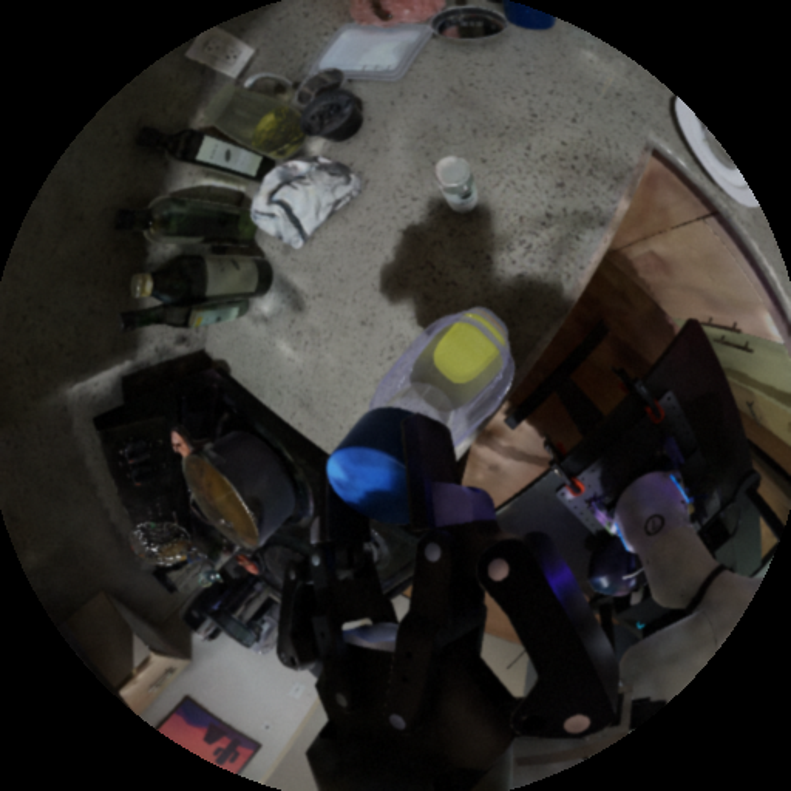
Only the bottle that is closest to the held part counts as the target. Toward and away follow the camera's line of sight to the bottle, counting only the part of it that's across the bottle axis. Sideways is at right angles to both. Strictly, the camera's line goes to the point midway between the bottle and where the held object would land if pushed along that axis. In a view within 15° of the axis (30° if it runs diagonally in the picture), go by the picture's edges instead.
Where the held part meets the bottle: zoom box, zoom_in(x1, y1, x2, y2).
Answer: zoom_in(340, 340, 500, 500)
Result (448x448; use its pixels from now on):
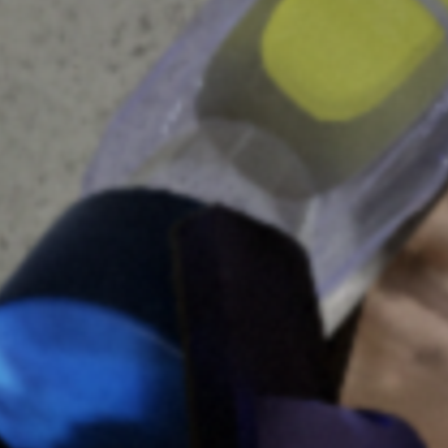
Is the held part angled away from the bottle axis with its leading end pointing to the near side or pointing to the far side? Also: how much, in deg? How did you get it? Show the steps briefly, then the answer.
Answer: If it were straight, the held part would be seen about 35° from end-on
It's seen about 45° from end-on
Its back end leans 45 - 35 = 10° to the far side, so its leading end points to the near side
Answer: 10 degrees to the near side
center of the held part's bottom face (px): (167, 298)
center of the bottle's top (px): (195, 254)
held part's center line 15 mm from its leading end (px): (131, 363)
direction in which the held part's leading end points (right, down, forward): [0.35, -0.49, 0.80]
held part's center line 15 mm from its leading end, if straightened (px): (132, 349)
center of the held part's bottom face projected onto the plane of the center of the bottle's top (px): (203, 246)
